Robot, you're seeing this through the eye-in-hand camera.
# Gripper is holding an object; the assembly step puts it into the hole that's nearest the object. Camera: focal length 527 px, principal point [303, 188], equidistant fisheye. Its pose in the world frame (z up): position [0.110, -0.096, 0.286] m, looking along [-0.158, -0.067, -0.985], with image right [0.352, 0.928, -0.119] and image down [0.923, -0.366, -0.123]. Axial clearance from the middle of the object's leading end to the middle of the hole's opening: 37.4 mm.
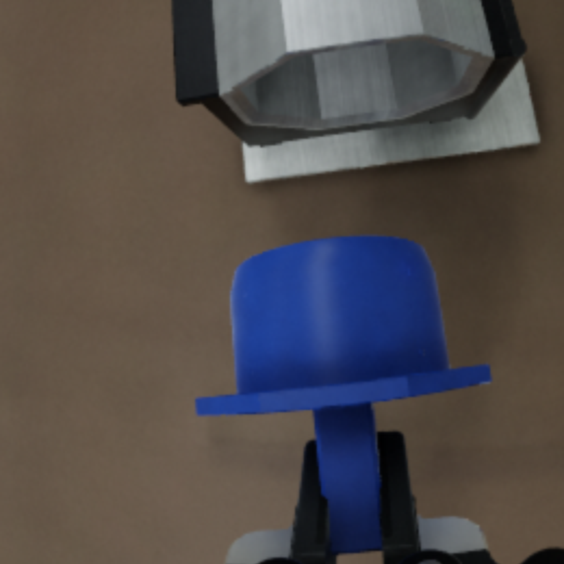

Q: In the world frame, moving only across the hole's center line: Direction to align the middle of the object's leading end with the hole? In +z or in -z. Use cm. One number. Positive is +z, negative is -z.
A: 1.25
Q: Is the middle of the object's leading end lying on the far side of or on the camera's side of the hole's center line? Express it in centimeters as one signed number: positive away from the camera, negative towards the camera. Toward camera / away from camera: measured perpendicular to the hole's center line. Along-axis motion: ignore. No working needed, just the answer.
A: 1.28
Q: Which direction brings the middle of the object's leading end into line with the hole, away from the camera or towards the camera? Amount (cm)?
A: 1.28 cm towards
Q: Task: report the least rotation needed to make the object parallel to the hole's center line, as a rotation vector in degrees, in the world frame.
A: [4, 15, -1]
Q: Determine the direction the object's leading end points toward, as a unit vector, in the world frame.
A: [-0.94, 0.22, -0.26]
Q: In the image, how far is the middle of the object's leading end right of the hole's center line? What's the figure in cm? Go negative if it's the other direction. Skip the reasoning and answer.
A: -1.19
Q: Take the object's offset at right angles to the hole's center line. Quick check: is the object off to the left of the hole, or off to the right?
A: It's off to the left.
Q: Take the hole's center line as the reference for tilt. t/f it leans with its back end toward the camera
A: true
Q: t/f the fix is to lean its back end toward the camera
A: false
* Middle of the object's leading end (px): [330, 265]
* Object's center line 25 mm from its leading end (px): [342, 369]
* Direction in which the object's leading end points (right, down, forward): [-0.10, -0.91, 0.39]
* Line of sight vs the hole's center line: 73°
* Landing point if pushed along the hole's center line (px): [311, 115]
